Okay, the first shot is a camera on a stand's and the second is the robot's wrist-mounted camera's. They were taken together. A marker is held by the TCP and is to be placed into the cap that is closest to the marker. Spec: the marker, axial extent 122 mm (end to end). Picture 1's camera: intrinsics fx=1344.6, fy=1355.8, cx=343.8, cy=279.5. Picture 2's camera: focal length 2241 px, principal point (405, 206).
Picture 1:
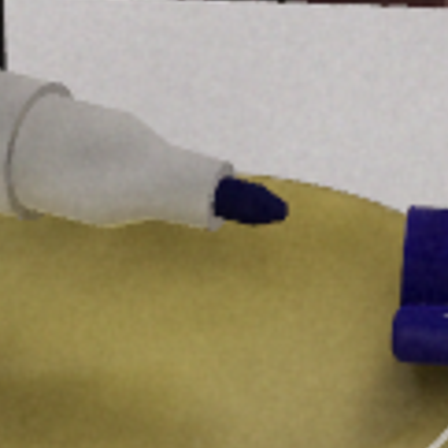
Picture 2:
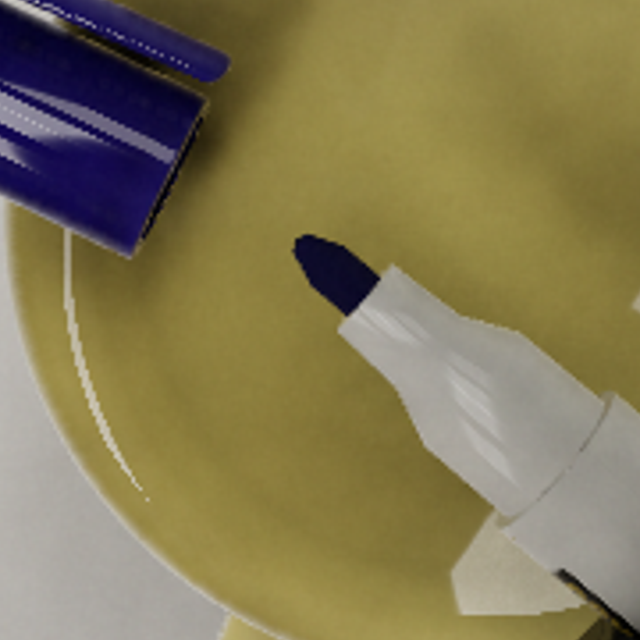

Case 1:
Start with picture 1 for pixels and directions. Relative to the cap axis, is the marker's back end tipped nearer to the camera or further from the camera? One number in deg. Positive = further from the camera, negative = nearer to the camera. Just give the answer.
10
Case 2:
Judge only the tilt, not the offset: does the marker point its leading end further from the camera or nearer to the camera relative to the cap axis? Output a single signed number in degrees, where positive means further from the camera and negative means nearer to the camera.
-10
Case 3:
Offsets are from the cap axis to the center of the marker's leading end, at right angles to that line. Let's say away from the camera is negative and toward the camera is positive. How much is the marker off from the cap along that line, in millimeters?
+7.3 mm
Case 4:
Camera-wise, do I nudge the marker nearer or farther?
farther
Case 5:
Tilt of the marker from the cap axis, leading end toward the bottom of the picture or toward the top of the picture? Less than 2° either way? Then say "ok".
Down
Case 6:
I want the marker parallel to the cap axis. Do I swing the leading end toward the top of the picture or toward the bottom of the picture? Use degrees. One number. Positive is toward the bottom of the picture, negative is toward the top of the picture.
-11
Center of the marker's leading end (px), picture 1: (288, 213)
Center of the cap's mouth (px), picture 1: (404, 279)
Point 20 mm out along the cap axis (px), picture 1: (219, 268)
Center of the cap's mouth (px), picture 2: (171, 179)
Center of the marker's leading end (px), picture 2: (295, 238)
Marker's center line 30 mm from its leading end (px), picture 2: (567, 470)
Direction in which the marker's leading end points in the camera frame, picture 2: [-0.76, -0.65, -0.06]
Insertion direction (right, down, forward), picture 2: [-0.90, -0.43, -0.05]
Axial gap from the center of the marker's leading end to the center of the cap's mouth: 11.8 mm
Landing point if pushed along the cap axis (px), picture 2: (166, 176)
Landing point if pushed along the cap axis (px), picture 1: (404, 219)
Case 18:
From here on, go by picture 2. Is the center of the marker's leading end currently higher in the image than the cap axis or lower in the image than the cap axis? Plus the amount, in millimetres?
0.0 mm
